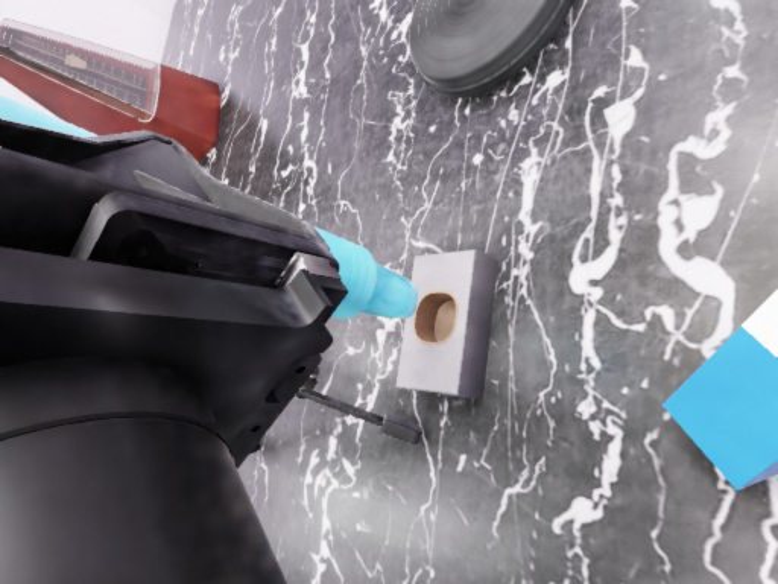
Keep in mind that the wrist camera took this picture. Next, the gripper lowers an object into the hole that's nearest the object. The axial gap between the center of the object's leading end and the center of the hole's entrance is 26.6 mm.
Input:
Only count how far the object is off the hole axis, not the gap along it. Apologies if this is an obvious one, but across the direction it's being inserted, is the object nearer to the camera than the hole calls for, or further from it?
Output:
nearer
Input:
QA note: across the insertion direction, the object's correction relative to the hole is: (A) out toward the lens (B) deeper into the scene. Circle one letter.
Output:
B
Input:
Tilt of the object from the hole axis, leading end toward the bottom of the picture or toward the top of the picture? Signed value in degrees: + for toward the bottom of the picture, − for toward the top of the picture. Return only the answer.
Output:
-0.1
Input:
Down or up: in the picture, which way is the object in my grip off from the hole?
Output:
up
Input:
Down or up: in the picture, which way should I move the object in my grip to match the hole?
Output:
down
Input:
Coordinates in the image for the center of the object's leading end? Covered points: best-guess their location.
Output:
(407,301)
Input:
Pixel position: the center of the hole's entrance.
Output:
(434,317)
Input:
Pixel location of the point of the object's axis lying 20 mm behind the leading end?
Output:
(377,291)
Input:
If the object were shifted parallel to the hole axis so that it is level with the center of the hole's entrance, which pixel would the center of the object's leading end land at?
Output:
(442,313)
